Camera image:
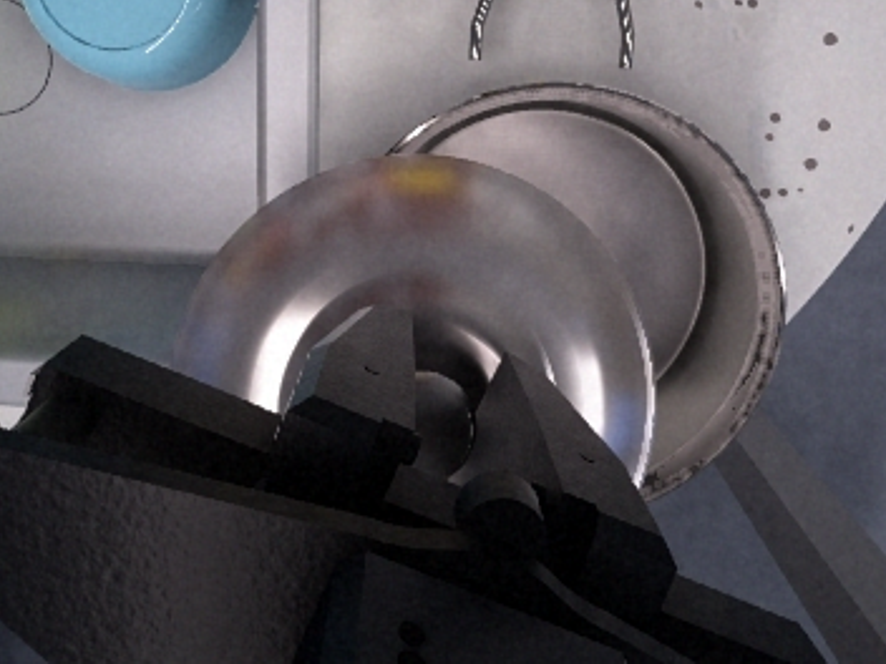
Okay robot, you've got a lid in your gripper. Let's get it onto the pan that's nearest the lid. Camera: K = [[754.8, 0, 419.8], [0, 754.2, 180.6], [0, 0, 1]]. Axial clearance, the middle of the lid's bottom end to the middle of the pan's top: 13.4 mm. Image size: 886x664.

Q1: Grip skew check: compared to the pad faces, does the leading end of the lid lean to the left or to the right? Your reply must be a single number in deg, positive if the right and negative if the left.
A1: +1
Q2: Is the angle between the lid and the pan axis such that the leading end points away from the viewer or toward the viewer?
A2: Away
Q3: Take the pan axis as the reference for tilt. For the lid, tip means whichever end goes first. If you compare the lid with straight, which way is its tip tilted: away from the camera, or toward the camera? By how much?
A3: Away from the camera, 11 degrees
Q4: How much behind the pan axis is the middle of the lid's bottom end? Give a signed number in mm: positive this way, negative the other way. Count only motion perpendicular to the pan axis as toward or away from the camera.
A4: +11.2
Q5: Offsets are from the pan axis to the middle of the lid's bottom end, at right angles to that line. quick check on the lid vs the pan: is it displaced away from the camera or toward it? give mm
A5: away from the camera, 11.2 mm
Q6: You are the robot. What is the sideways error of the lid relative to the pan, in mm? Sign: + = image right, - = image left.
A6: -29.2 mm
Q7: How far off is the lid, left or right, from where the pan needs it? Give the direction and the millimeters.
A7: 29.2 mm left
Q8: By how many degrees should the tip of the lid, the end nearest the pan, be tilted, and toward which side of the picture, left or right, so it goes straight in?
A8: 7° to the right
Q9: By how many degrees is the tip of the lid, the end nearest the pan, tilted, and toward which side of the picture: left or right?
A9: 7° to the left
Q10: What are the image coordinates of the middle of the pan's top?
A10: (550, 313)
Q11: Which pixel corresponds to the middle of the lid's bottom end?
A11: (415, 397)
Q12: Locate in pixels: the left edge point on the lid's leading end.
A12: (168, 417)
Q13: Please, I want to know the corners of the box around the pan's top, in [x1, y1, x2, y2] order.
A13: [322, 80, 788, 525]
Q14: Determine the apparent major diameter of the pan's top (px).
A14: 467 px
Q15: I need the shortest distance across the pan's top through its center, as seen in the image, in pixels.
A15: 438 px
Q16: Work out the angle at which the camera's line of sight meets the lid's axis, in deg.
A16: 14 deg
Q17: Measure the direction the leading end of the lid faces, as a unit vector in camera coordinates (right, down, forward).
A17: [-0.05, 0.05, 1.00]
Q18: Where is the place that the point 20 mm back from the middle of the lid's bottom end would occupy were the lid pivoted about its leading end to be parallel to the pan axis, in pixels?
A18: (408, 446)
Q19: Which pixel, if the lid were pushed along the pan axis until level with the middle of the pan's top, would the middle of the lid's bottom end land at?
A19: (419, 370)
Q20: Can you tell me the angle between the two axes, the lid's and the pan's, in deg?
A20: 13 deg
